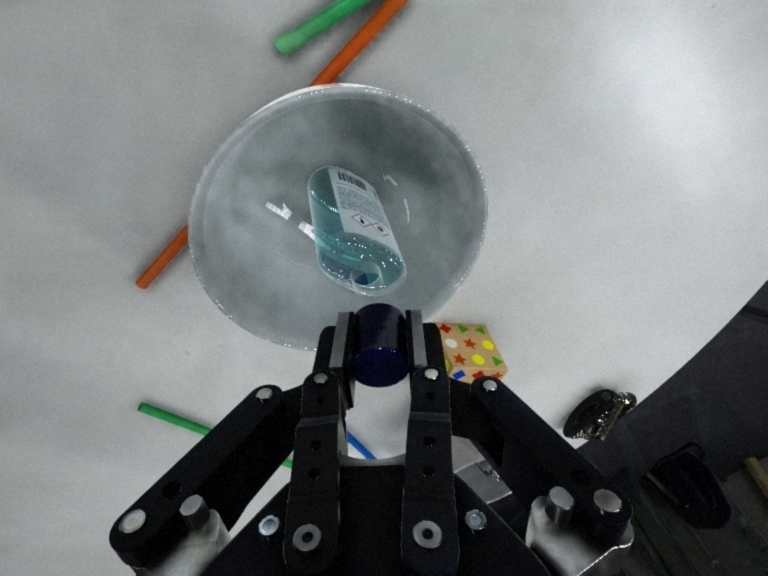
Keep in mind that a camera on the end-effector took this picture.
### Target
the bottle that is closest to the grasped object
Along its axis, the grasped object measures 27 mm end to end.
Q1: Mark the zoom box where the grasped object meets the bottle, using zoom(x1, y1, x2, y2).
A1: zoom(270, 230, 460, 420)
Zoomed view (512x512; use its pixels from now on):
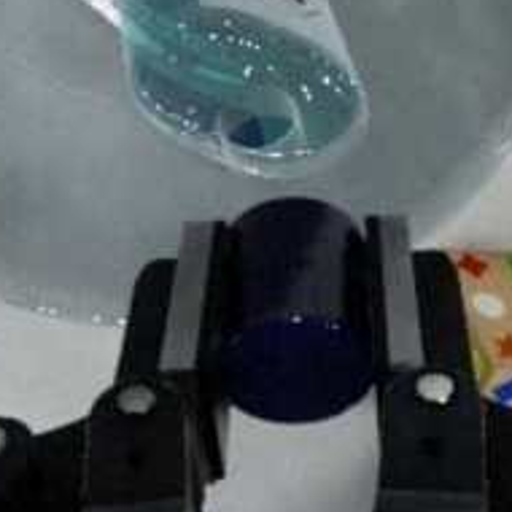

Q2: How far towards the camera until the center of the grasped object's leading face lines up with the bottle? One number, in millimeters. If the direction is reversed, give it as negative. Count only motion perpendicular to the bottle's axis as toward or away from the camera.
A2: +0.4

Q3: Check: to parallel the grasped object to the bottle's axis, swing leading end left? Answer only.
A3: yes

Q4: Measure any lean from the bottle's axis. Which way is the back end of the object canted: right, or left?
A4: It's canted left.

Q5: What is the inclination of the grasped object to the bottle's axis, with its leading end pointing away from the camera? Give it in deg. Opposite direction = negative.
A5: +2

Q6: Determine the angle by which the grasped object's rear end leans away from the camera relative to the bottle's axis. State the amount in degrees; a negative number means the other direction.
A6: -2

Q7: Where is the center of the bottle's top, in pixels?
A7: [258, 117]

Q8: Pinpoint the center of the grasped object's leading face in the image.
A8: [293, 250]

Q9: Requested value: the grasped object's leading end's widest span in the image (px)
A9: 145

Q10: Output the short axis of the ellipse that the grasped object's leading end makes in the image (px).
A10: 104

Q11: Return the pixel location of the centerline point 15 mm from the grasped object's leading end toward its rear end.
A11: [294, 317]

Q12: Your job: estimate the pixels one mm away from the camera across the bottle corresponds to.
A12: 4.2

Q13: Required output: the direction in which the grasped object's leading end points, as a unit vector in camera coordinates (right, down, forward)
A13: [-0.01, -0.64, 0.77]

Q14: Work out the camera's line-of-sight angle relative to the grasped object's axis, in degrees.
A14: 44

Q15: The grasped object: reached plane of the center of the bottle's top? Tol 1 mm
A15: no

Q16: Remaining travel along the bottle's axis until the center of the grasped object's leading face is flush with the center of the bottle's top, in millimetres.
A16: 35.8 mm

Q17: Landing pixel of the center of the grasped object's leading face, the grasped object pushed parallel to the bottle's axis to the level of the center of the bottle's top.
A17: [257, 119]
